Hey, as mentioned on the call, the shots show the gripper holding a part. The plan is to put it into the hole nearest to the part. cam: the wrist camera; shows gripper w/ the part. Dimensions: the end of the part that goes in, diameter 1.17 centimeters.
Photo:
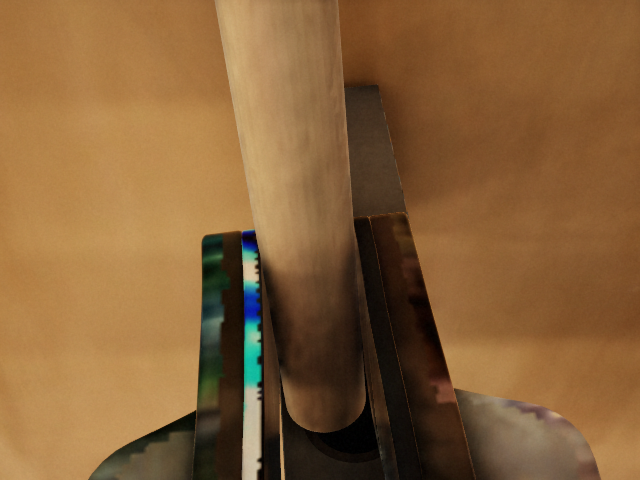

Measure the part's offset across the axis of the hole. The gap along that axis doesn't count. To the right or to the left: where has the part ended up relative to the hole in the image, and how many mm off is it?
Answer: To the left, 4 mm

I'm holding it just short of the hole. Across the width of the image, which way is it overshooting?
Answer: To the left.

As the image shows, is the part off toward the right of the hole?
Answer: No

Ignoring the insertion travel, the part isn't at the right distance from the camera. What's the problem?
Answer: It's too far from the camera.

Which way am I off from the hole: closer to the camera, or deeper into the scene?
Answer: Deeper into the scene.

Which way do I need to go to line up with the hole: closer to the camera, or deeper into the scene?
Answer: Closer to the camera.

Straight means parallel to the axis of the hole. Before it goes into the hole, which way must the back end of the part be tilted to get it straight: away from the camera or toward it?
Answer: The back end must be tilted 9° toward the camera.
